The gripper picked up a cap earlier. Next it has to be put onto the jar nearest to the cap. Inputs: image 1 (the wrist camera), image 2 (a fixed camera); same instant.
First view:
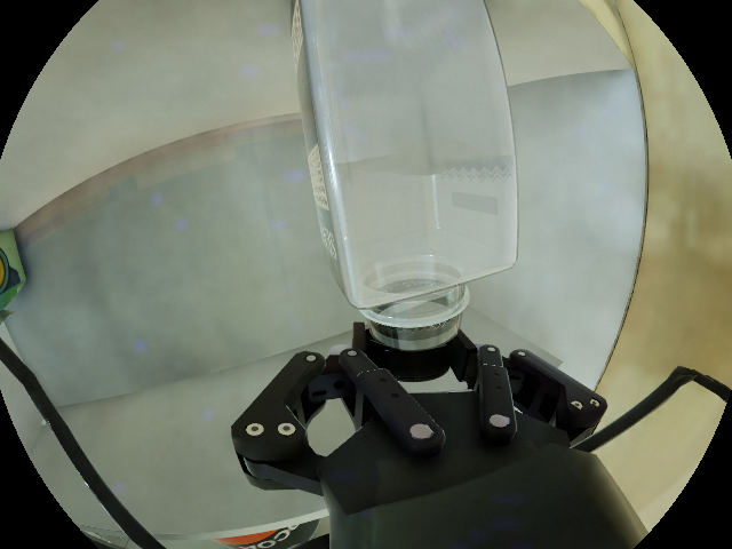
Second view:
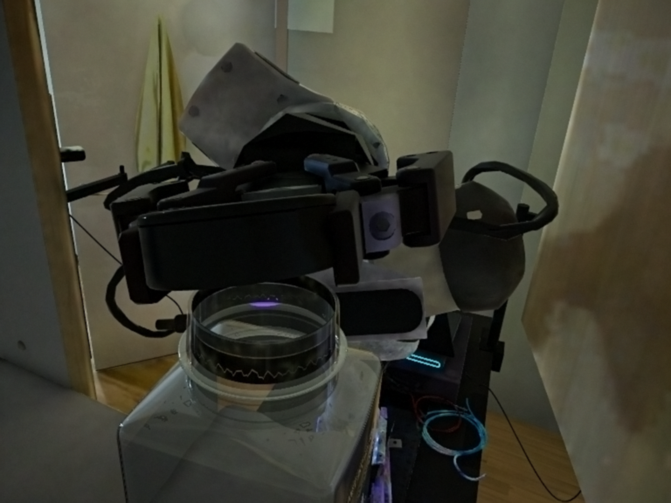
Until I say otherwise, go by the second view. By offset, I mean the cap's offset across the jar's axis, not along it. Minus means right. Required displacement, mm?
-5.1 mm
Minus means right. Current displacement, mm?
5.1 mm
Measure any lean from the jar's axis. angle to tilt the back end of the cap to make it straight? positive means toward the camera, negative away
+20.3°
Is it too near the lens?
Yes
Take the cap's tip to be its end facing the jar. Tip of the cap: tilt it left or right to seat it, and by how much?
Left by 7.2°
